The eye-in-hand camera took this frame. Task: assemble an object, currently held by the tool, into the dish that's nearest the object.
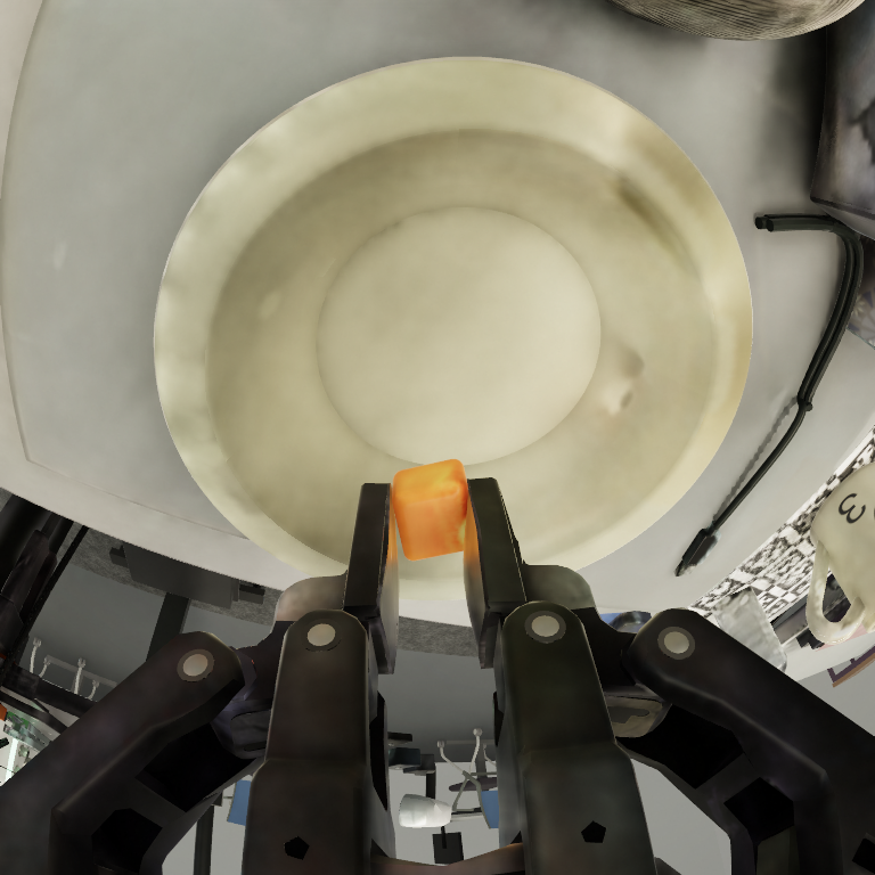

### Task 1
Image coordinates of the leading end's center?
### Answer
[432, 494]
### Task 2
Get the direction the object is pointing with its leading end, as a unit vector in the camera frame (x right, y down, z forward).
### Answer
[-0.05, -0.55, 0.83]
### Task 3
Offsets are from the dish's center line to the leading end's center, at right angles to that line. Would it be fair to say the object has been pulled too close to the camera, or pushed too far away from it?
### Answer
pushed
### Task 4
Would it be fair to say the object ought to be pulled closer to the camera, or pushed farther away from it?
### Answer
pulled
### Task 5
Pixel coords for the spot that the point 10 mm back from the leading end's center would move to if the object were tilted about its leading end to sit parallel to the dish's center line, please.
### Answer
[435, 526]
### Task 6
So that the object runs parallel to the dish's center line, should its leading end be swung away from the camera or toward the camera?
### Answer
toward
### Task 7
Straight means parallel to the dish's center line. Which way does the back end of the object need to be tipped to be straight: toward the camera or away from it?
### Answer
The back end needs to be tipped away from the camera.
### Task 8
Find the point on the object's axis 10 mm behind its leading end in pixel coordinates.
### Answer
[434, 523]
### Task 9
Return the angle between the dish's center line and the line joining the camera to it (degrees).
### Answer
38°
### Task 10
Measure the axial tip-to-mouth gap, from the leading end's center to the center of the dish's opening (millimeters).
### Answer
8.9 mm
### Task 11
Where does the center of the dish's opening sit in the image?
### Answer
[480, 425]
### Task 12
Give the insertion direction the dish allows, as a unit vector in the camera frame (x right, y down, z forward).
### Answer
[-0.08, -0.61, 0.79]
